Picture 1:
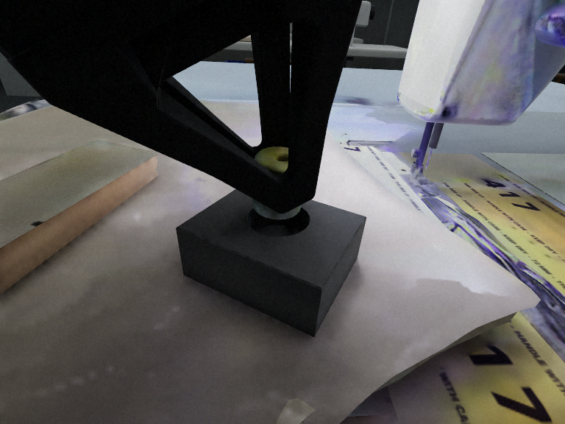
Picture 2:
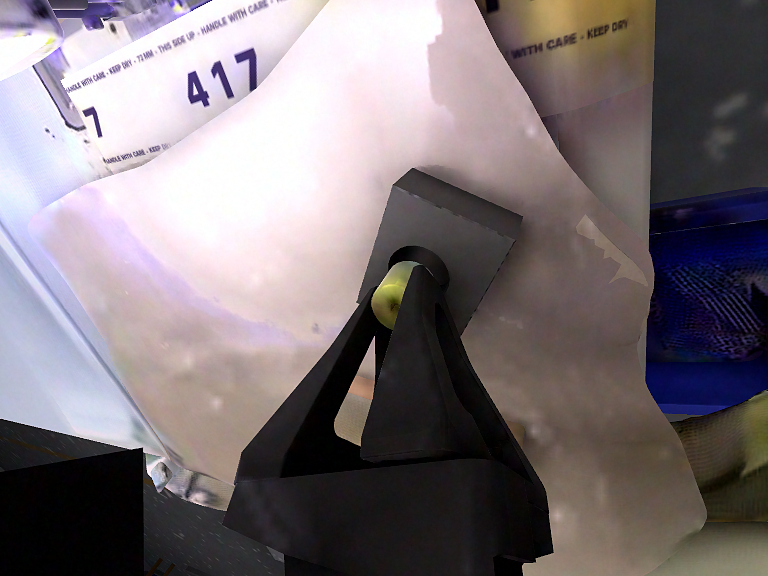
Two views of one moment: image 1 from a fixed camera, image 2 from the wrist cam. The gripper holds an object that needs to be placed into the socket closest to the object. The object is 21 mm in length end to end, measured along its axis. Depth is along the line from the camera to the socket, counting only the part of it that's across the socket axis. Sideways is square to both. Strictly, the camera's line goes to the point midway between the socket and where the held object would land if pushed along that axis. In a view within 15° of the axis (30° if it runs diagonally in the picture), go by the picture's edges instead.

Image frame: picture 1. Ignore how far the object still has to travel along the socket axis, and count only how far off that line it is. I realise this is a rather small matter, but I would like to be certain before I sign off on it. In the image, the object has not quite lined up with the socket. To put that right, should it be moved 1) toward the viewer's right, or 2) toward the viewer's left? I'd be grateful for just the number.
1

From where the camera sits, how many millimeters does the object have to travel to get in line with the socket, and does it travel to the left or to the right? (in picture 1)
1 mm, to the right

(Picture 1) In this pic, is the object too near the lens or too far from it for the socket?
Too far

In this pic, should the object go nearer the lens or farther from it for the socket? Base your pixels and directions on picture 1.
Nearer

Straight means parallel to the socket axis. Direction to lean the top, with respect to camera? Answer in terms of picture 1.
Away from the camera.

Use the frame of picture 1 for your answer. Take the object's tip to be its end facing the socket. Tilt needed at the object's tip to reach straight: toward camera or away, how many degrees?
Toward, 5°

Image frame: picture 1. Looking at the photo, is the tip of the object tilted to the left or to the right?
To the left.
